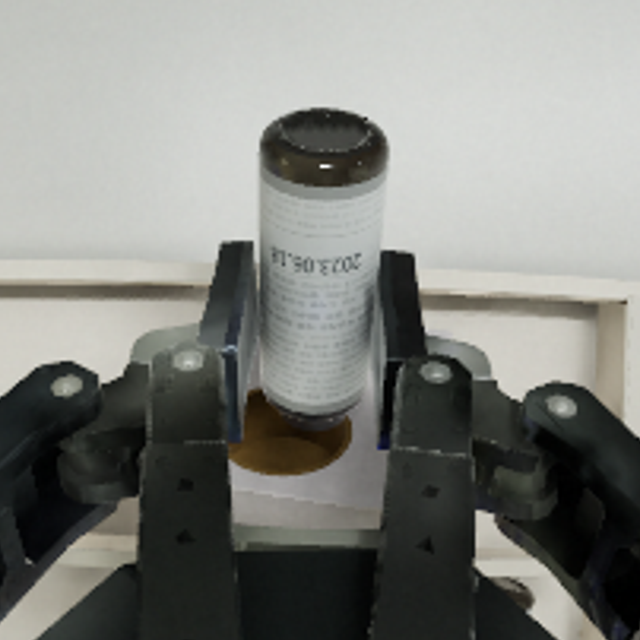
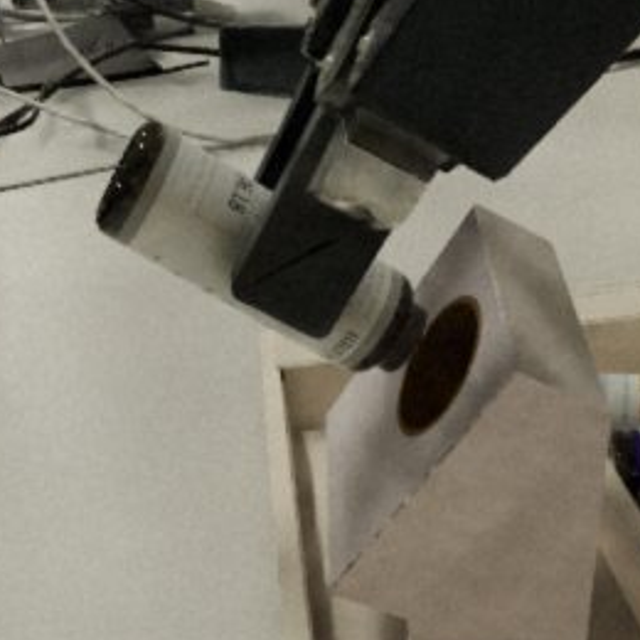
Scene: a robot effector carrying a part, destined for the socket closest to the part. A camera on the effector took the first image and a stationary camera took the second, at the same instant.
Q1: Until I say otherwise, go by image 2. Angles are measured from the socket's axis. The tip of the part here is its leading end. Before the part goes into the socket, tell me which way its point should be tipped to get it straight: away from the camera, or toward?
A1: Toward

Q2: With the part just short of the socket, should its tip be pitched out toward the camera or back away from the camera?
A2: Out toward the camera

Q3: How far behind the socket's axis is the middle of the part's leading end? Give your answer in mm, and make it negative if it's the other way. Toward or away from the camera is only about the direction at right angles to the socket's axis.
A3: +6

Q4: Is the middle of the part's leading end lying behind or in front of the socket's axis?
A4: Behind

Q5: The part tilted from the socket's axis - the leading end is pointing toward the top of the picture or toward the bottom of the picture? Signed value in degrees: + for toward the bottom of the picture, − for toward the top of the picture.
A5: +6

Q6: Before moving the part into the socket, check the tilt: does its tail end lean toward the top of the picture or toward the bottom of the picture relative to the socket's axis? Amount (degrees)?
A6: Up, 6 deg
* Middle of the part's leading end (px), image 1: x=313, y=405
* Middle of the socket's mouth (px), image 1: x=283, y=428
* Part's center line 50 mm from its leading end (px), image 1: x=320, y=219
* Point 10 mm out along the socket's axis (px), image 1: x=283, y=394
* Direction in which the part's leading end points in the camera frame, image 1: [-0.07, 0.72, 0.69]
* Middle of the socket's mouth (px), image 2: x=436, y=366
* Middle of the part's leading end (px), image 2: x=403, y=340
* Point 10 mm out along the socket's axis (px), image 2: x=396, y=348
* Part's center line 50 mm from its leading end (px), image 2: x=204, y=222
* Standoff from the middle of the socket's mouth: 7 mm
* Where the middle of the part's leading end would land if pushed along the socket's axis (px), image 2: x=430, y=352
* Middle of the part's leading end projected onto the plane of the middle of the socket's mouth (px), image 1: x=312, y=428
